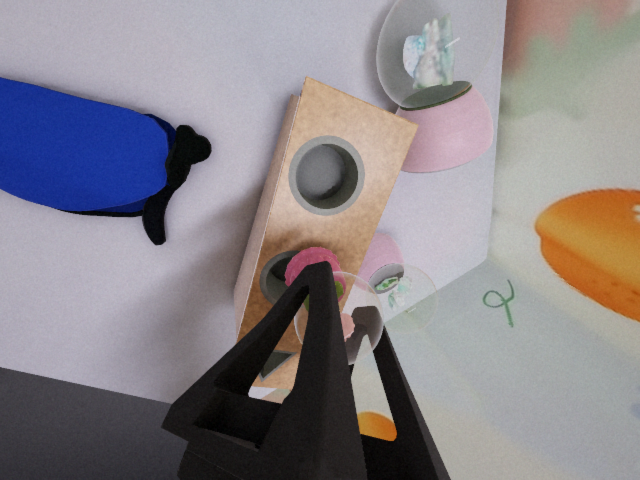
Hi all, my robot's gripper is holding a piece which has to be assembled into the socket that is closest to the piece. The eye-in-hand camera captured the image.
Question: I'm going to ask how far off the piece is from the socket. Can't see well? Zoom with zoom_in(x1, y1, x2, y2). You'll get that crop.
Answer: zoom_in(210, 210, 410, 410)
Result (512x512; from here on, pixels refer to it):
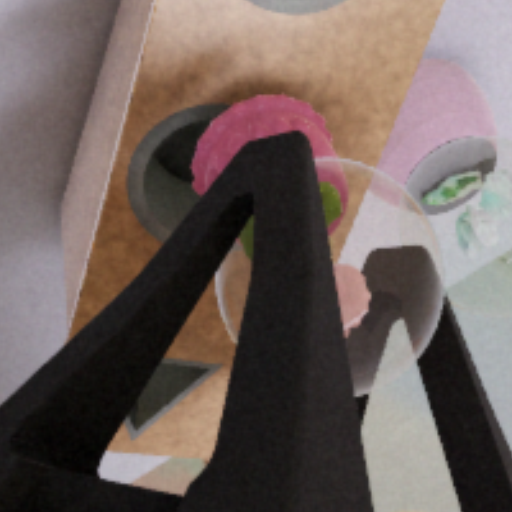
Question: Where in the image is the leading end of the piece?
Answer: (260, 155)
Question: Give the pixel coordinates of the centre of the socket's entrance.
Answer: (215, 183)
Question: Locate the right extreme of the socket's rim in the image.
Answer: (284, 169)
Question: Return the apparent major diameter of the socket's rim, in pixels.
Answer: 142 px
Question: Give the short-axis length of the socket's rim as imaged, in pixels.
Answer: 122 px
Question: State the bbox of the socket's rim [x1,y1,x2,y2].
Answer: [143, 118, 284, 242]
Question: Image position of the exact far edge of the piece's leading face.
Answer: (267, 210)
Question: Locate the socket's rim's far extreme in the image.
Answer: (226, 240)
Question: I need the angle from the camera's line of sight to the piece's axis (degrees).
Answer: 38 degrees
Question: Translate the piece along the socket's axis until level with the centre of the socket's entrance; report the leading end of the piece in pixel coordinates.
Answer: (257, 143)
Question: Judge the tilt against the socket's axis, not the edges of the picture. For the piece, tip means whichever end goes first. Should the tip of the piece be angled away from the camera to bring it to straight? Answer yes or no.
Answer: yes
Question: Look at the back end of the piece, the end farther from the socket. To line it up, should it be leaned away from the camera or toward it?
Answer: Toward it
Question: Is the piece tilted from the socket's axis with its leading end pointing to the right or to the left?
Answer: left
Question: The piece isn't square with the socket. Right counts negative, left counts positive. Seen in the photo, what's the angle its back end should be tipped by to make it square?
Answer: 10°
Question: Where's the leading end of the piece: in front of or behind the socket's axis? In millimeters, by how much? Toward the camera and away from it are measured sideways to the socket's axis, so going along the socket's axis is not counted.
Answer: in front, 9.7 mm
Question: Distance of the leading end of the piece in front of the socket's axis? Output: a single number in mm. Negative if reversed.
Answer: +9.7
